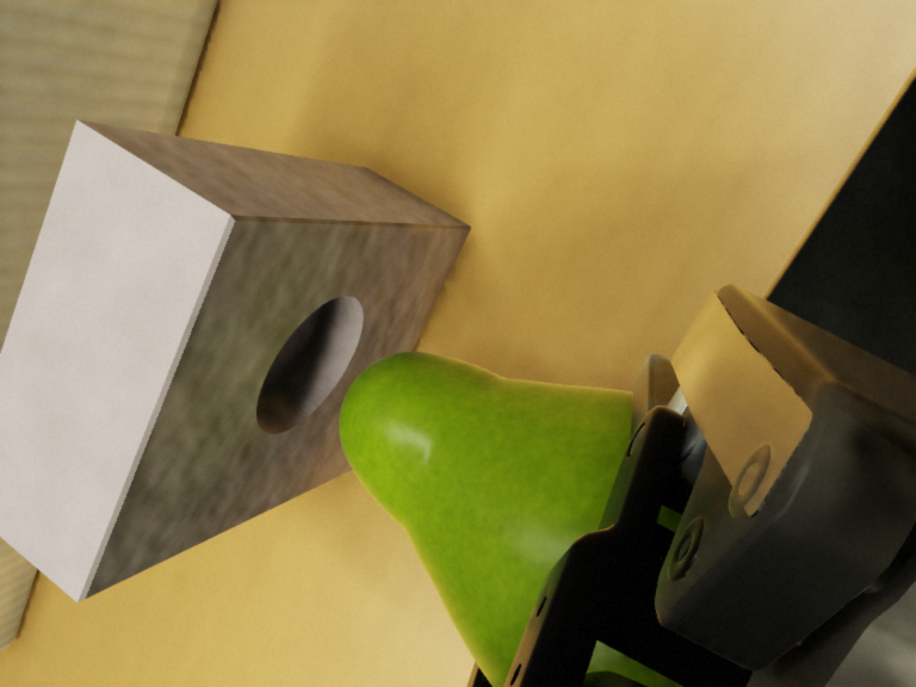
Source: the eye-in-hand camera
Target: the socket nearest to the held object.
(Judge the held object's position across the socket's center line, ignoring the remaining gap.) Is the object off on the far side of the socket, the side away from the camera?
No

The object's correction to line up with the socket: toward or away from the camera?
Away

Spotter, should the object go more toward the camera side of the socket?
No

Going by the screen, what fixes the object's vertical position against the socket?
Bring it lower

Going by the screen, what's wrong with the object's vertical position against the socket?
It's high

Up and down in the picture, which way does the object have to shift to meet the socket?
Down
